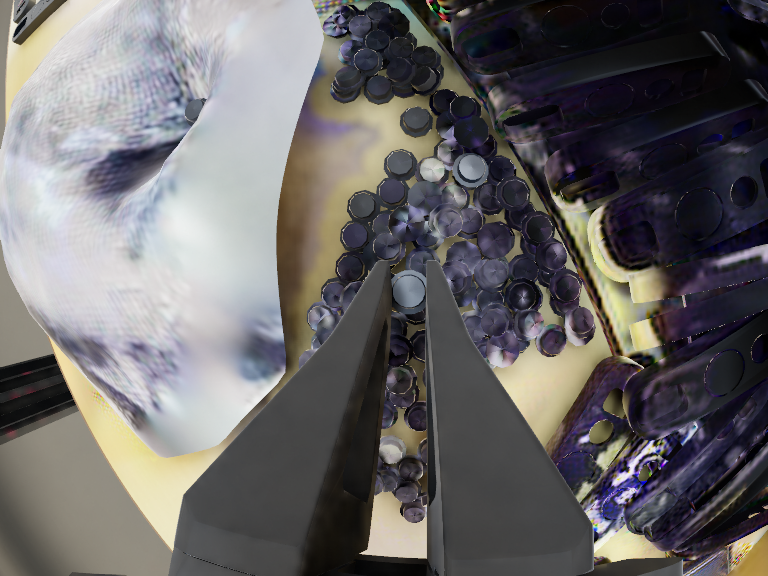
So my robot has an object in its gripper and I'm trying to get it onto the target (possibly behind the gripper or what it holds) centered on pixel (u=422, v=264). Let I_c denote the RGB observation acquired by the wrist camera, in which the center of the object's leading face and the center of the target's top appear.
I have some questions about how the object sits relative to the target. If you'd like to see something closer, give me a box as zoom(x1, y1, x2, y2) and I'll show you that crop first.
zoom(330, 220, 460, 350)
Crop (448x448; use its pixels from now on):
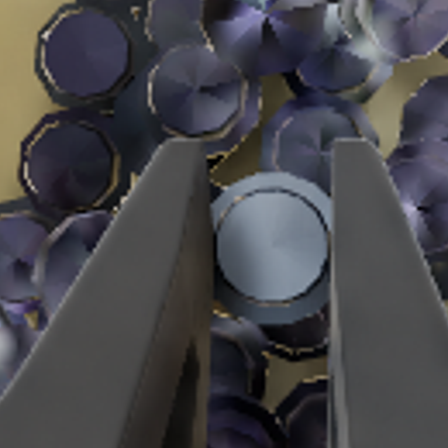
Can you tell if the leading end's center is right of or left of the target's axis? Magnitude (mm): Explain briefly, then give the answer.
Leading end at (273, 249), target at (319, 152)
Gap along the axis ≈ 21.9 mm
Pushed straight on, it lands at (281, 234)
Its miss has a component of 38.6 px left
Scale that way ≈ 9.66 px/mm
Offset = 38.6 / 9.66 = 4.0 mm
So: 4.0 mm left
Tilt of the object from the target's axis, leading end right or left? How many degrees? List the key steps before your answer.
Leading end at (273, 249)
10 mm back along its center line: (269, 242)
If it were straight, that would be at (269, 258)
The difference has a component of 0.3 px right
At about 12.7 px/mm, that's 0.3 / 12.7 = 0.0 mm
Its back end leans asin(0.0 / 10) = 0° that way
So: 0°
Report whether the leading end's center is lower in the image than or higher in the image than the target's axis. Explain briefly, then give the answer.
Leading end at (273, 249), target at (319, 152)
Gap along the axis ≈ 21.9 mm
Pushed straight on, it lands at (281, 234)
Its miss has a component of 81.8 px down in the image
Scale that way ≈ 9.66 px/mm
Offset = 81.8 / 9.66 = 8.5 mm
So: Lower
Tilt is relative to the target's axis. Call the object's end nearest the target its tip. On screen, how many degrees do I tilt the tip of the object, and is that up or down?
7°, up
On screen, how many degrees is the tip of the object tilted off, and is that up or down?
7°, down
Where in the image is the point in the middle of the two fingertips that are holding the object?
(271, 186)
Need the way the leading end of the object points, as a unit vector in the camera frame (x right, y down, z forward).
[0.10, 0.07, 0.99]
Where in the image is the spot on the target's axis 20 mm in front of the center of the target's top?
(320, 151)
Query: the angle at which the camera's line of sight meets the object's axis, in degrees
4
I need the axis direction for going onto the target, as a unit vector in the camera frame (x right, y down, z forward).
[0.10, -0.06, 0.99]
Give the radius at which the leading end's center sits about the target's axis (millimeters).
9.4
